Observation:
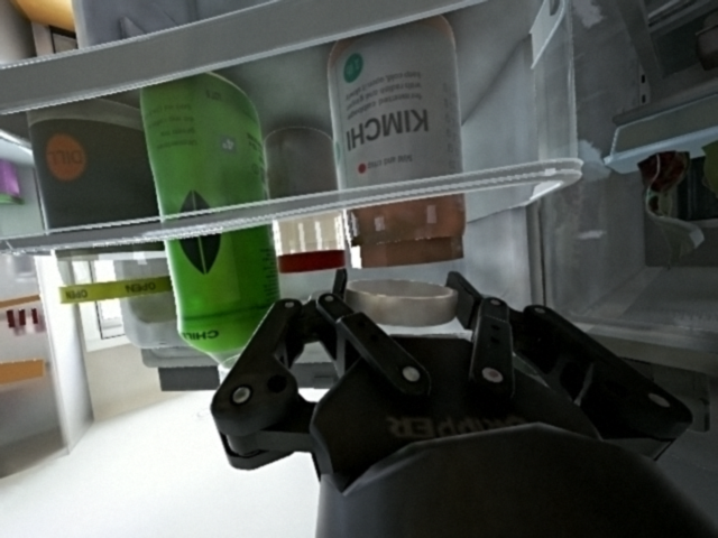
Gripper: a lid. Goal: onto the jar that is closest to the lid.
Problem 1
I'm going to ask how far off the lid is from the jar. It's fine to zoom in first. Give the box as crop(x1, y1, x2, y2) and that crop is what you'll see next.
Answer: crop(290, 170, 540, 420)
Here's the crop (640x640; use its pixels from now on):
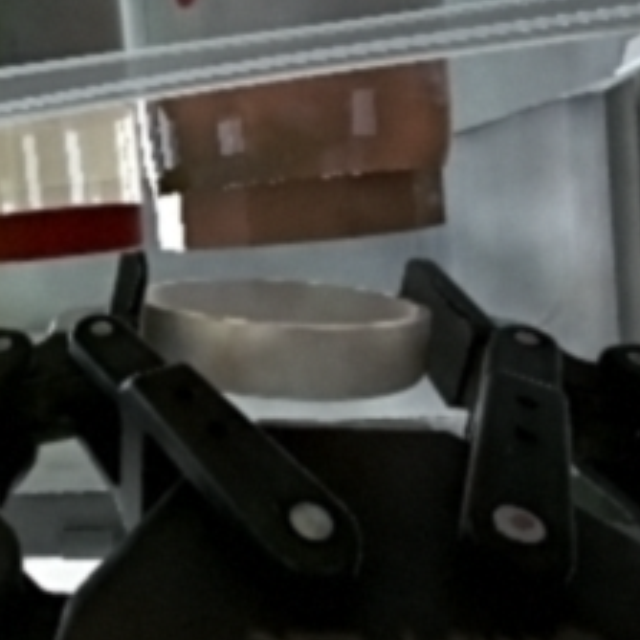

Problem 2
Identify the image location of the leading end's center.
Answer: (277, 296)

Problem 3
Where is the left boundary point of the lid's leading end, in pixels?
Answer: (139, 288)

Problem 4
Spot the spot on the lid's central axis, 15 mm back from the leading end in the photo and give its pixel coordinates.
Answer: (274, 353)

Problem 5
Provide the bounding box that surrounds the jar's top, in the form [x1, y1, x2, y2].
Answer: [162, 222, 443, 250]

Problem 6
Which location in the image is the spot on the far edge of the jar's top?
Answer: (293, 230)

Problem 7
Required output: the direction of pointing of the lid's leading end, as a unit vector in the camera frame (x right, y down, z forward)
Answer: [0.03, -1.00, -0.09]

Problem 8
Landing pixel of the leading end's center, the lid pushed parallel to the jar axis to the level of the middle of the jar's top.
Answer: (272, 236)

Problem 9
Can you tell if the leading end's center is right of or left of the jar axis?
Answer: left

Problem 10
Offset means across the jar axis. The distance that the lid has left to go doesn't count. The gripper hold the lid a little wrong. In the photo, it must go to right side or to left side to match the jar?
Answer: Right side

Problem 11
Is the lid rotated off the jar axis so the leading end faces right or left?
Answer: right

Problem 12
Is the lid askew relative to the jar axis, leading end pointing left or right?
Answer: right
